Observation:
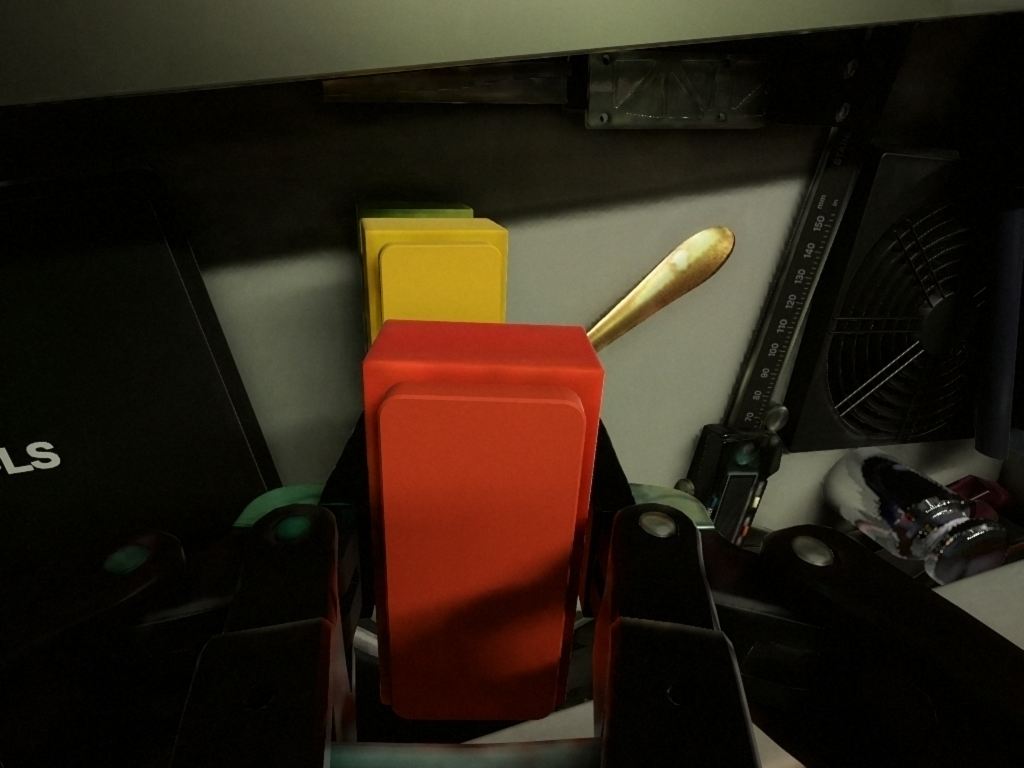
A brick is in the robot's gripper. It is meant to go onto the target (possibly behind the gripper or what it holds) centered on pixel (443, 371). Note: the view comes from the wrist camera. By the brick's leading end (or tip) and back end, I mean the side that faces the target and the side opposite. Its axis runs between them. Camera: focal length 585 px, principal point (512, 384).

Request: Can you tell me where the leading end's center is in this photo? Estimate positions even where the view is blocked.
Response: (480, 489)

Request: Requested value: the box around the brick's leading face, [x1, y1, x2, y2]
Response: [384, 318, 584, 623]

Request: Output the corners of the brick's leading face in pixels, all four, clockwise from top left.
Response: (384, 318), (584, 325), (554, 623), (396, 621)

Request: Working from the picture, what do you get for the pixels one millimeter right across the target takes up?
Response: 4.3

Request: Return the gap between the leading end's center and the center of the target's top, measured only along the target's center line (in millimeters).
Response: 39 mm

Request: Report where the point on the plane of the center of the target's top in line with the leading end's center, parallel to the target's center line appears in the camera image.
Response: (445, 401)

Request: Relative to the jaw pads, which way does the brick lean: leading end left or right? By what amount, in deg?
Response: right, 1 degree

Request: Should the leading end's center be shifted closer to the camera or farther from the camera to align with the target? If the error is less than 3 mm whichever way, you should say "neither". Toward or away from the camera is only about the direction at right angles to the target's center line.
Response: closer

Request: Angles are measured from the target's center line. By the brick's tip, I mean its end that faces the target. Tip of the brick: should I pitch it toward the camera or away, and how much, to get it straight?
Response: Toward, 5°

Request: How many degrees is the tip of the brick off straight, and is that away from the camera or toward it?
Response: 5°, away from the camera

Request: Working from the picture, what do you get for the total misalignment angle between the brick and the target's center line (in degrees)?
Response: 14 degrees
